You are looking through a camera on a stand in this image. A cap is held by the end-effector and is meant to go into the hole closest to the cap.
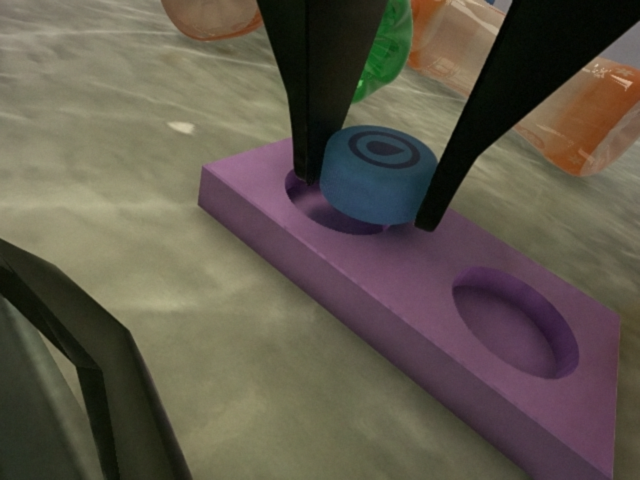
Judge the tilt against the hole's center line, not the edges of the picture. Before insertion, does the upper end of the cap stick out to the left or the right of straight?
left
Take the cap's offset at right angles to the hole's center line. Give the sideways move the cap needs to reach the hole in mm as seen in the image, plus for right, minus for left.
-8.3 mm
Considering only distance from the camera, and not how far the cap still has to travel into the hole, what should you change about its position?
Move it closer to the camera
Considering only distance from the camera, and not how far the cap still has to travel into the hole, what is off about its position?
It is too far from the camera
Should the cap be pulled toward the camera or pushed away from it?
pulled
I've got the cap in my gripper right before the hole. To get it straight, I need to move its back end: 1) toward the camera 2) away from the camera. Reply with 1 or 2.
2
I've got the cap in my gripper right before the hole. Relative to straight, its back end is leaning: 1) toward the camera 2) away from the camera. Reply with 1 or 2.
1
